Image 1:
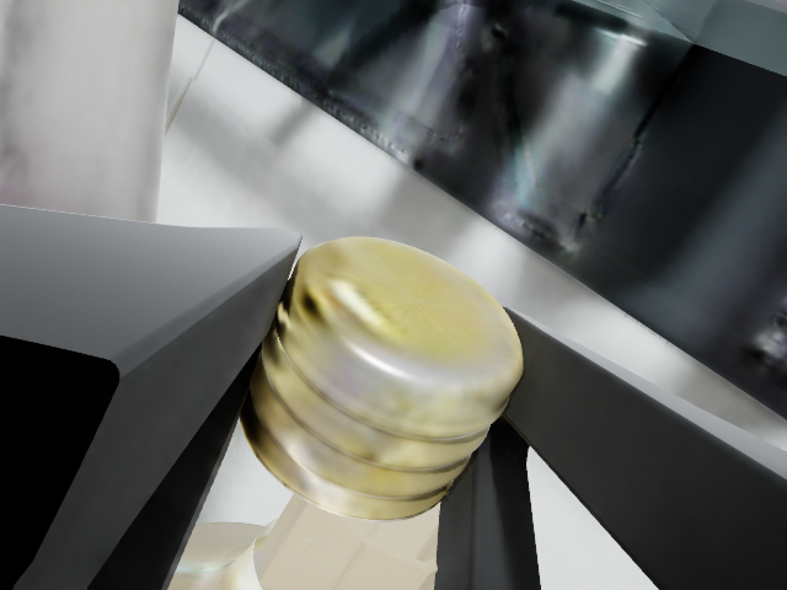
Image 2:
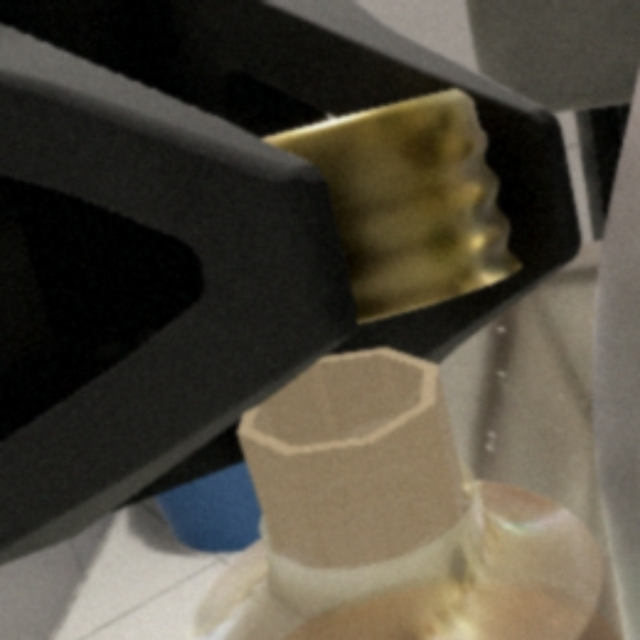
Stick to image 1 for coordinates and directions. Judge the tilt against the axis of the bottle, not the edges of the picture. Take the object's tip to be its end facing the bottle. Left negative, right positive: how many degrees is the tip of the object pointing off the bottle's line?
3°

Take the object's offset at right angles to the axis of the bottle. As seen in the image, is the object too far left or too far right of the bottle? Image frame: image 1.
Too far left

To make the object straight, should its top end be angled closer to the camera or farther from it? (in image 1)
It should be angled farther from the camera.

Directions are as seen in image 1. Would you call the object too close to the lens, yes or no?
Yes

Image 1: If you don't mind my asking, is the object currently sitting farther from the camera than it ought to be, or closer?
closer
